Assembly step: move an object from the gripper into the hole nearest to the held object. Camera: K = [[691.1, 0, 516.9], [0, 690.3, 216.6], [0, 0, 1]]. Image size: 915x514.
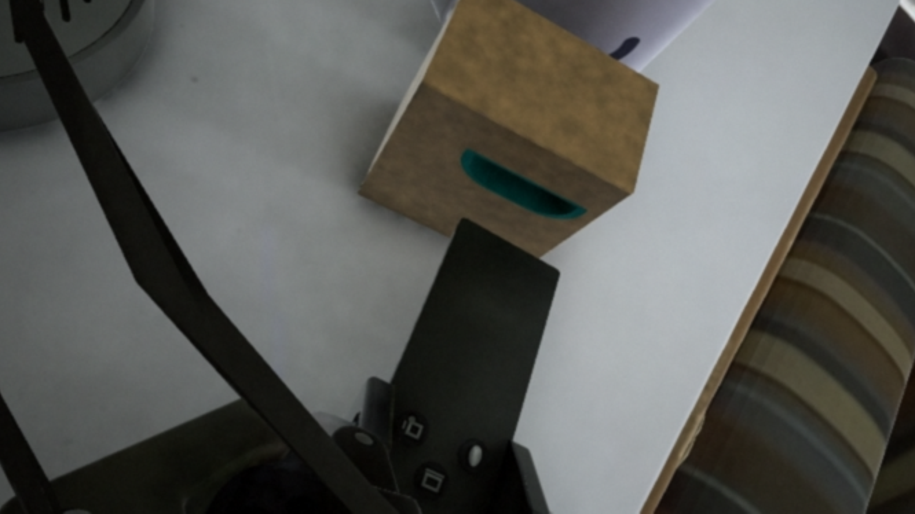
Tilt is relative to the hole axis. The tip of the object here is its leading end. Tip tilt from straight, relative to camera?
9° away from the camera.

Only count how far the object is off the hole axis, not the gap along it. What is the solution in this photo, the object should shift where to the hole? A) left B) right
A

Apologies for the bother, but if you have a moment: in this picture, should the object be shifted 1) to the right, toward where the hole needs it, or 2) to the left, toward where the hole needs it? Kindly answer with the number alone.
2

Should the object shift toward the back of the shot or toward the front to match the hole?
Toward the front

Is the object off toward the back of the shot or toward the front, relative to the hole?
Toward the back

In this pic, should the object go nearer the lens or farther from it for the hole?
Nearer
